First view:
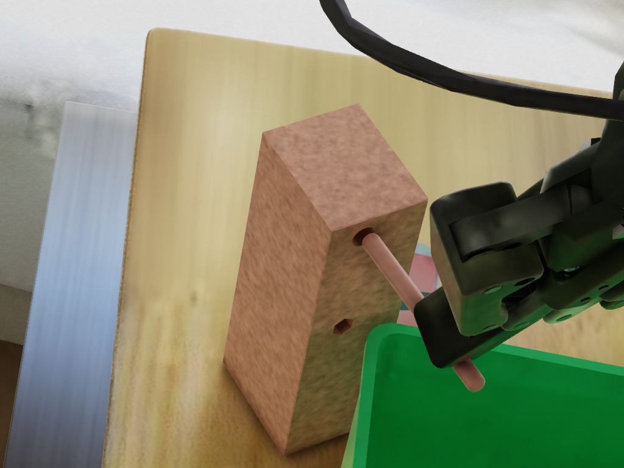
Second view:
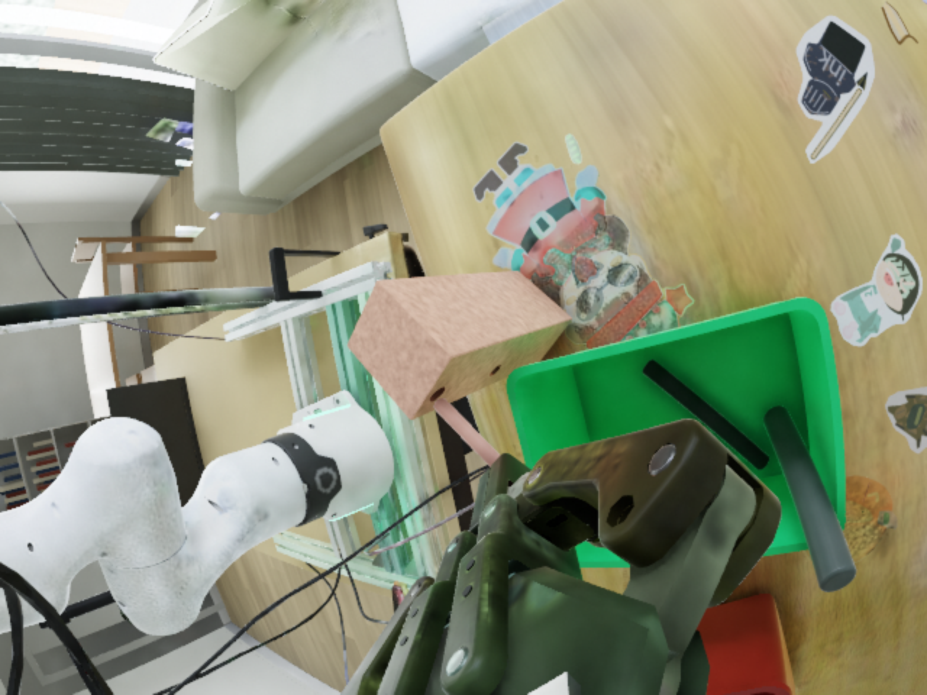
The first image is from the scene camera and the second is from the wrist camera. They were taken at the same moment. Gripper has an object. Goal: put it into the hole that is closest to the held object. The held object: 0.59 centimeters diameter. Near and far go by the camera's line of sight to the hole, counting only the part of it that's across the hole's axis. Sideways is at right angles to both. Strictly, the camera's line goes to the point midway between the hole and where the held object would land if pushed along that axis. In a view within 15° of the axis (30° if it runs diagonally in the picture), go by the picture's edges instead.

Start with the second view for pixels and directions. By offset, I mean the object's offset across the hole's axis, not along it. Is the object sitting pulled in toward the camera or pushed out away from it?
Pulled in toward the camera, 1.8 mm.

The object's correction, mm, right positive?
1.9 mm

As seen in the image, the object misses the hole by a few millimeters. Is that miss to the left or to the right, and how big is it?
To the left, 1.9 mm
